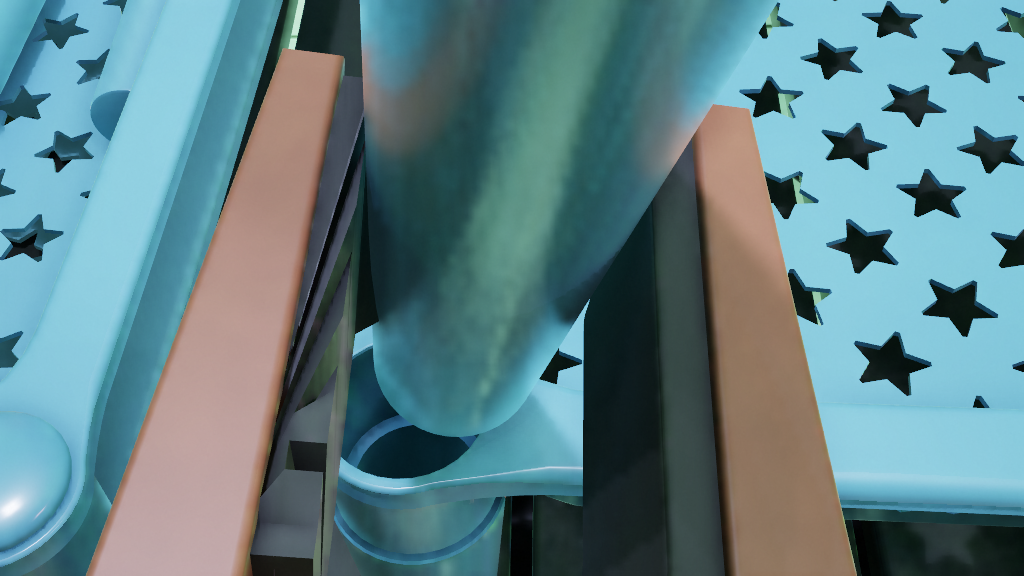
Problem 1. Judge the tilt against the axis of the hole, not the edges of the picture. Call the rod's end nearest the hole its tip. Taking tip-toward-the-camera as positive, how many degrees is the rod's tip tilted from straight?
-19.6 degrees
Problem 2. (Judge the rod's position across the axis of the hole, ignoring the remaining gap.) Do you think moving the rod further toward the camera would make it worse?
Yes
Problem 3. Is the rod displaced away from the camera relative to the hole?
No
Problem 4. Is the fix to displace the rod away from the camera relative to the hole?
Yes
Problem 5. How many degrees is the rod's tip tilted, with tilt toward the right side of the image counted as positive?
-4.8°
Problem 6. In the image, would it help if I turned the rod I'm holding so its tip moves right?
Yes
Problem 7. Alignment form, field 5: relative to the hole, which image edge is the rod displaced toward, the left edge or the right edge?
Right edge
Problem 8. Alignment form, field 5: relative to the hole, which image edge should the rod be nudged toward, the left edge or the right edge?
Left edge
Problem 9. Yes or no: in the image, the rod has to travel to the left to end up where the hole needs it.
Yes
